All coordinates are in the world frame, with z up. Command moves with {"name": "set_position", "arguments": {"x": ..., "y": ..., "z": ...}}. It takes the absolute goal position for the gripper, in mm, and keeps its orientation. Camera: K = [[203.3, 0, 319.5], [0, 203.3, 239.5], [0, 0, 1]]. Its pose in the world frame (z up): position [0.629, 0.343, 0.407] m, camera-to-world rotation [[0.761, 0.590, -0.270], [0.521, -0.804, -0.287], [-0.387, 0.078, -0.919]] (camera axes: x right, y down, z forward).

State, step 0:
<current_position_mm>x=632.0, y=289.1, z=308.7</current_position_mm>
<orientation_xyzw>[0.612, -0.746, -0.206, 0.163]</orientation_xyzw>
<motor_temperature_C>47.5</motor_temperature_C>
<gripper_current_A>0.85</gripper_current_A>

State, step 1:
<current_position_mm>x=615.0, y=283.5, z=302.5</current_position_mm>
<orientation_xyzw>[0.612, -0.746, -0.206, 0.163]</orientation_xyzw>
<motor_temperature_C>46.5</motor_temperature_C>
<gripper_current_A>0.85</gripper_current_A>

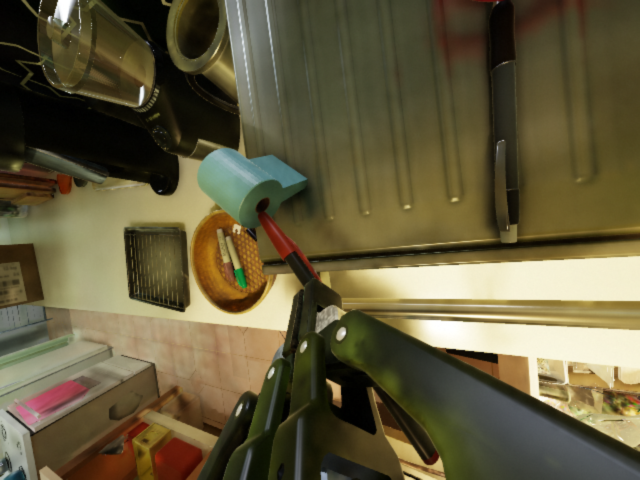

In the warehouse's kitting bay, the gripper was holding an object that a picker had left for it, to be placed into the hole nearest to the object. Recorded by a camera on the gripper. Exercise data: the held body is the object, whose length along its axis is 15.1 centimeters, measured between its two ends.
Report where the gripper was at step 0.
x=632.0, y=289.1, z=308.7

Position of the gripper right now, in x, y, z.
x=615.0, y=283.5, z=302.5

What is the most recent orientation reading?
[0.612, -0.746, -0.206, 0.163]

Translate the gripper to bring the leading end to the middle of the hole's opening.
{"name": "set_position", "arguments": {"x": 611.9, "y": 288.8, "z": 301.5}}

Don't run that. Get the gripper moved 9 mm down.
{"name": "set_position", "arguments": {"x": 615.0, "y": 283.5, "z": 293.5}}
